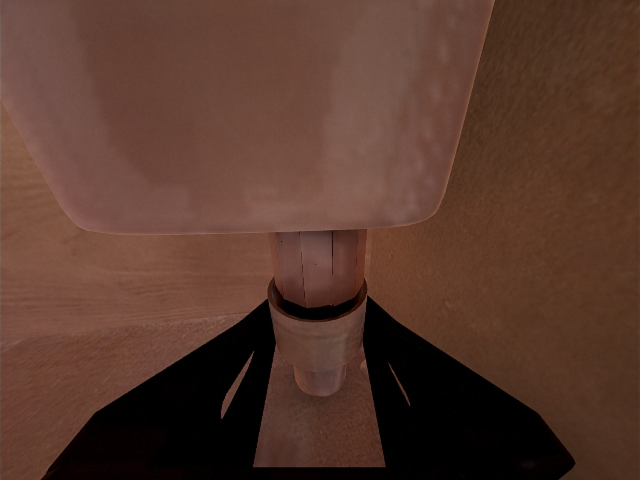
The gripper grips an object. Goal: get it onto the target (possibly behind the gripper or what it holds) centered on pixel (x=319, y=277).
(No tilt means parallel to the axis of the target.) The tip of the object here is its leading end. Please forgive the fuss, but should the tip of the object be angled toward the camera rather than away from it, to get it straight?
No
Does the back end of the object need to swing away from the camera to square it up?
No
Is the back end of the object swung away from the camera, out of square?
Yes
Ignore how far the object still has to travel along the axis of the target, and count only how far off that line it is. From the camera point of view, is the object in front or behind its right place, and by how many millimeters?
In front, 1.8 mm
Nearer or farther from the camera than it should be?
nearer
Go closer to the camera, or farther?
Farther.
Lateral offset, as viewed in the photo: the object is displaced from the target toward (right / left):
Left
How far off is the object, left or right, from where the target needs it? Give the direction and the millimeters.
1.0 mm left
